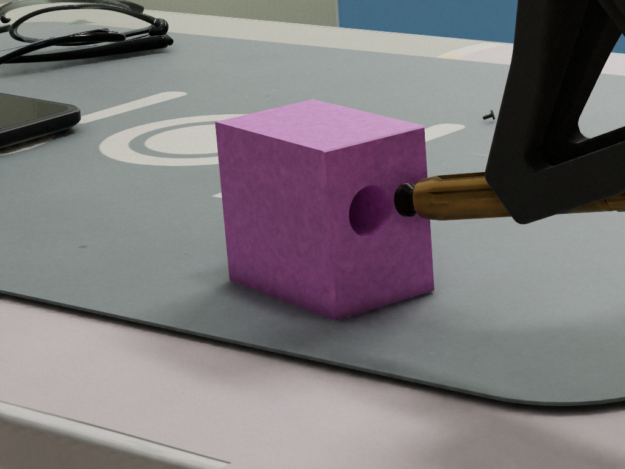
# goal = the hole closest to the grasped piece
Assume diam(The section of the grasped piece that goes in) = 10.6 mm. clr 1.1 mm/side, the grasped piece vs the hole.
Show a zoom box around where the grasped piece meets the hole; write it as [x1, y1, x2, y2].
[310, 90, 500, 280]
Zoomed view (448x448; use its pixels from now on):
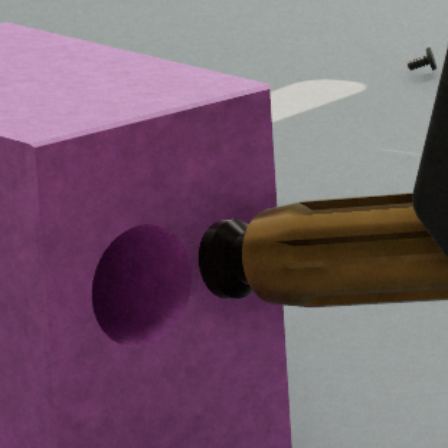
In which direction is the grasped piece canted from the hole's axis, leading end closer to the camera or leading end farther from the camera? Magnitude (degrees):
Closer, 5.1 degrees
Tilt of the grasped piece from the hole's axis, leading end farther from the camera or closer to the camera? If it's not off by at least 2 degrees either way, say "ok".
Closer
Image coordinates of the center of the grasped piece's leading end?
(223, 259)
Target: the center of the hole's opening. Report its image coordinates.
(142, 285)
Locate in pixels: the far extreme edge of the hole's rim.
(188, 299)
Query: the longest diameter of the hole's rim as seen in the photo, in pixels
125 px
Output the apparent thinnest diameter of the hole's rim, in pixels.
97 px
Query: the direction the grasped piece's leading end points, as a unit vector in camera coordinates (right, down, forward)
[-0.69, 0.04, 0.72]
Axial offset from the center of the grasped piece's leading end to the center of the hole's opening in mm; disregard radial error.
12.2 mm
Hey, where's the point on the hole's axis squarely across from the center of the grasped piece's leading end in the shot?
(215, 307)
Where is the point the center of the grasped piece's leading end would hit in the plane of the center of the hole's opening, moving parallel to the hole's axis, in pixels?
(150, 238)
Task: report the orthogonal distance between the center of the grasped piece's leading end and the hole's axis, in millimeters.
4.9 mm
